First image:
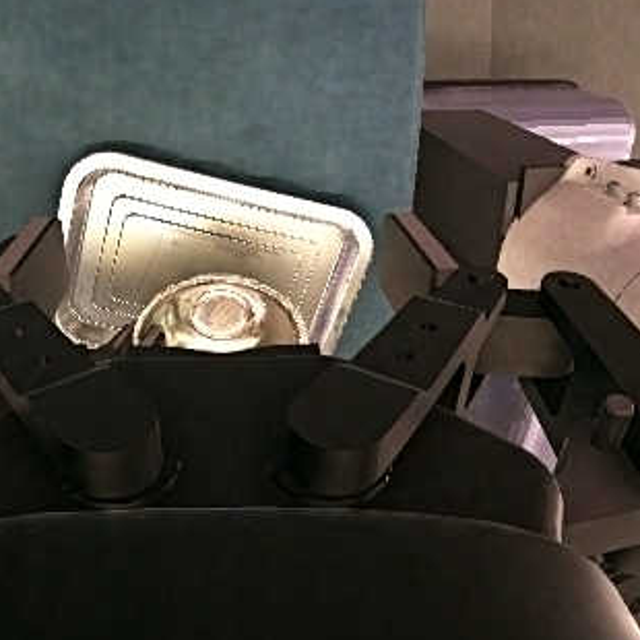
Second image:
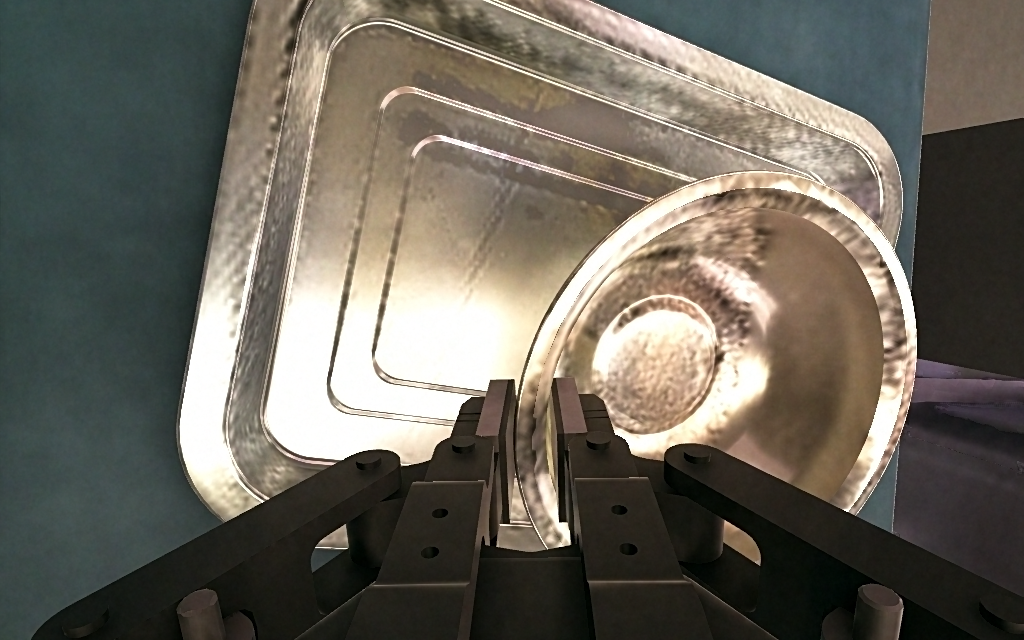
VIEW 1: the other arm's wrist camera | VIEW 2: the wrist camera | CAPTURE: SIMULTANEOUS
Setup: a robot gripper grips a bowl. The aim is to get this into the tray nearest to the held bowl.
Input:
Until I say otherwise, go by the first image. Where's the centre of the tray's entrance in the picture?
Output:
(203, 288)
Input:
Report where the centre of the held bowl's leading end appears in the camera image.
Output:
(221, 314)
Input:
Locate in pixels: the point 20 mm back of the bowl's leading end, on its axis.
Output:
(220, 329)
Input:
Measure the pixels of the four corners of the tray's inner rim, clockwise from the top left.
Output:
(83, 159), (367, 230), (304, 388), (51, 333)
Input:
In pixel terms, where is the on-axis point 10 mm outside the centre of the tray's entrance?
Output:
(203, 294)
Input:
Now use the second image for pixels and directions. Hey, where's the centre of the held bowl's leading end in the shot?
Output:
(656, 365)
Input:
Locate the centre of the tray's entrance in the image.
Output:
(614, 303)
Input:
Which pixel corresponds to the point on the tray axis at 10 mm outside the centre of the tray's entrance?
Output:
(629, 306)
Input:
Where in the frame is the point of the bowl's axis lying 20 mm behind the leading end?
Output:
(689, 384)
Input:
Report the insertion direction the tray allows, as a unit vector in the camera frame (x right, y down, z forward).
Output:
[-0.33, -0.13, 0.93]
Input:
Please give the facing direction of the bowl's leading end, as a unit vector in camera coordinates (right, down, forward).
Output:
[-0.29, -0.22, 0.93]
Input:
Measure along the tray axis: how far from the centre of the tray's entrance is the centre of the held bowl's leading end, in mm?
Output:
3.5 mm
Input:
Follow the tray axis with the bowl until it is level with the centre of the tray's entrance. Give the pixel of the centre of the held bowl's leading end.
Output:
(650, 363)
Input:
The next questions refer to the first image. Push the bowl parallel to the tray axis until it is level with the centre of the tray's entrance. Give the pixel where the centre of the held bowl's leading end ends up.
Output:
(221, 312)
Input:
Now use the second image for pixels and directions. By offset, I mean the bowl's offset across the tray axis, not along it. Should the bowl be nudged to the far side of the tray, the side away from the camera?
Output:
No
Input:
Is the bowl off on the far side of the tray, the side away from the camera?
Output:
Yes
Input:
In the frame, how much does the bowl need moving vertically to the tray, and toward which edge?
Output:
16.7 mm, toward the top edge
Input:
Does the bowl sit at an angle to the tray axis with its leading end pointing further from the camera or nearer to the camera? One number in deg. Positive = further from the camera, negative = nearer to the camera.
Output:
0.7
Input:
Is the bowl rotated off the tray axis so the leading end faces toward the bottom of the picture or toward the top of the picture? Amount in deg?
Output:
5.8° up
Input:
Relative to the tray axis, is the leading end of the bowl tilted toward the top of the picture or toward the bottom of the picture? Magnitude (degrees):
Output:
5.8° up
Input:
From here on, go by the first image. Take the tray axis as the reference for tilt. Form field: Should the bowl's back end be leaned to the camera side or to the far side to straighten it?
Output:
The back end should be leaned 5.2° to the camera side.
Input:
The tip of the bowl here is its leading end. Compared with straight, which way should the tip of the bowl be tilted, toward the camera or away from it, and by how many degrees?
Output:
Away from the camera, 5.2°
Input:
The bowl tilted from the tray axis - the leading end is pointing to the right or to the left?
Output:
right
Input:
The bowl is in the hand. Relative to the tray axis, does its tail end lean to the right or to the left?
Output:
left
